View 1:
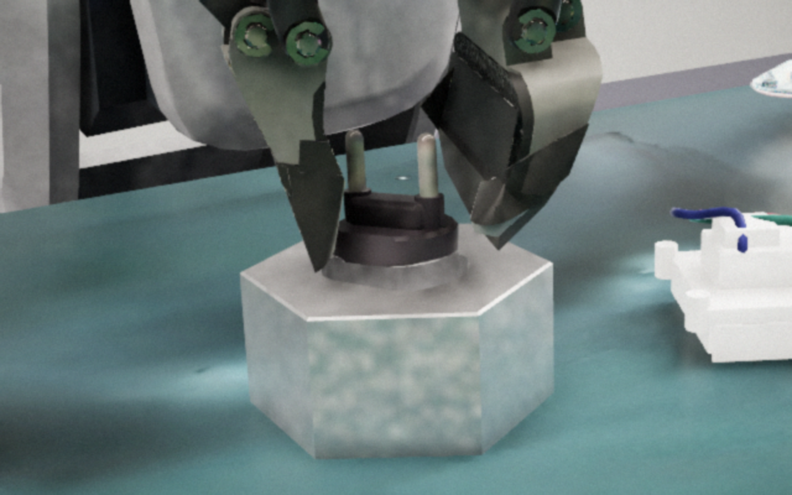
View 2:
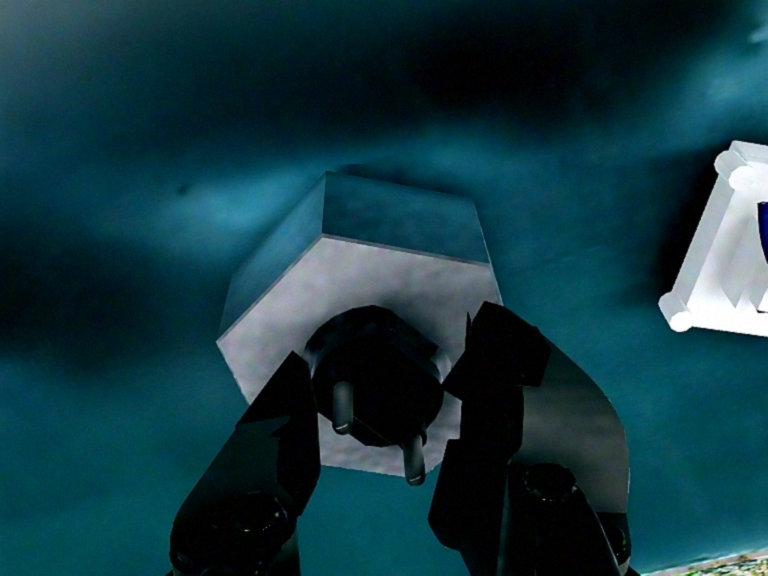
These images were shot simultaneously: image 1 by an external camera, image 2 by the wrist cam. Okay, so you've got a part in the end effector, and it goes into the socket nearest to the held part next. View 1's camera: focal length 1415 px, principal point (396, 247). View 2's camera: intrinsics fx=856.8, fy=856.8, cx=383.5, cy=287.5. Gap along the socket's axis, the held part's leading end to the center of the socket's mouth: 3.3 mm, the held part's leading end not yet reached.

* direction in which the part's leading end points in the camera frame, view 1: [0.05, 0.97, 0.24]
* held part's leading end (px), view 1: (395, 252)
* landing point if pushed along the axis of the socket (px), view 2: (376, 369)
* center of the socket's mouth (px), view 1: (395, 266)
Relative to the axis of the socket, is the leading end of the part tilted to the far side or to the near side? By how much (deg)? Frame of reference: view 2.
far side, 4°
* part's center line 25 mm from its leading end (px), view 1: (390, 144)
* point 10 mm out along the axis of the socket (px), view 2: (376, 397)
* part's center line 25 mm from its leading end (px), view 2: (379, 447)
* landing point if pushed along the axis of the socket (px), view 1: (396, 266)
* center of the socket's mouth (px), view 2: (375, 369)
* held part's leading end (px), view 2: (376, 378)
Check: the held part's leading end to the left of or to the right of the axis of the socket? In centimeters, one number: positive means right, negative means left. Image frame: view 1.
0.0
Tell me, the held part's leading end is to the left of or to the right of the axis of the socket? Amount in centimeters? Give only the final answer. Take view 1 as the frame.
0.0 cm
